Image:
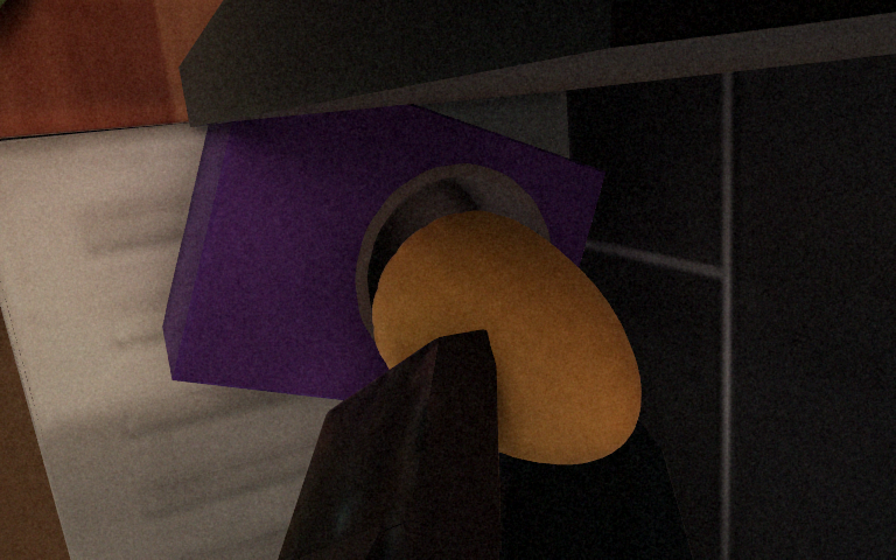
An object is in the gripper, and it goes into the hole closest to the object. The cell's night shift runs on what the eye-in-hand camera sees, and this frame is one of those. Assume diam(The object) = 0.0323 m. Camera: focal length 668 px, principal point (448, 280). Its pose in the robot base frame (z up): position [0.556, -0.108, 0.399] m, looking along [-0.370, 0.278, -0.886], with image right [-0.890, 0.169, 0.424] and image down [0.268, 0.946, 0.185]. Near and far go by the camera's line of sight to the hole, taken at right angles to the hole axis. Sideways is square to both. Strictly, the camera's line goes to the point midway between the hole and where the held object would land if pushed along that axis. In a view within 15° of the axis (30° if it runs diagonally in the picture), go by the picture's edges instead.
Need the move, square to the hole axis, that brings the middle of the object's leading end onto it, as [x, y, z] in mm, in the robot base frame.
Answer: [-4.6, -2.4, 0.0]
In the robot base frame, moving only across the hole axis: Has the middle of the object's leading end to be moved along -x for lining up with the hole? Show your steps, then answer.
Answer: Move down in the image ≈ -4.7 mm, along [0.61, 0.79, 0.00]
Move farther from the camera ≈ 2.1 mm, along [-0.79, 0.61, 0.00]
x: -4.7 × 0.61 + 2.1 × -0.79 = -4.5 mm
So: yes
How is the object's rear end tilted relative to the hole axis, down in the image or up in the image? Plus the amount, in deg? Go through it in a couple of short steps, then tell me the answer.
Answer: Leading end at (466, 307)
30 mm back along its center line: (558, 380)
If it were straight, that would be at (573, 359)
The difference has a component of 25.0 px down in the image
At about 7.95 px/mm, that's 25.0 / 7.95 = 3.1 mm
Its rear end leans asin(3.1 / 30) = 6° that way, so its leading end points up in the image
So: down, 6 degrees
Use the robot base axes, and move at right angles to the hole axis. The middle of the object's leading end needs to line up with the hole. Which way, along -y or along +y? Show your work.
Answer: Move down in the image ≈ -4.7 mm, along [0.61, 0.79, 0.00]
Move farther from the camera ≈ 2.1 mm, along [-0.79, 0.61, 0.00]
y: -4.7 × 0.79 + 2.1 × 0.61 = -2.4 mm
So: -y
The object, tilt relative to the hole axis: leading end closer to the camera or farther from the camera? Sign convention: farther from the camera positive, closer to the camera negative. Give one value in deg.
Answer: 1
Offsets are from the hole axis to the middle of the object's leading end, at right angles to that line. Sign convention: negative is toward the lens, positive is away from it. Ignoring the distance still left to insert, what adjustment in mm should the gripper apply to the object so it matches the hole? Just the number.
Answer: 2.1
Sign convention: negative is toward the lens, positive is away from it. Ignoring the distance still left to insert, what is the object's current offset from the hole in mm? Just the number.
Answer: -2.1
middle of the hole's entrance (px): (460, 274)
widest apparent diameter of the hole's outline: 194 px
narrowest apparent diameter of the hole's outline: 170 px
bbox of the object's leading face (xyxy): [370, 209, 552, 396]
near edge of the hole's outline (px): (376, 236)
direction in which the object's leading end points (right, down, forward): [-0.36, -0.27, 0.89]
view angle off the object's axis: 30 degrees
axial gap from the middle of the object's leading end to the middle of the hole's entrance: 10.4 mm
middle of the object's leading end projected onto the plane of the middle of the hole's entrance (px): (440, 294)
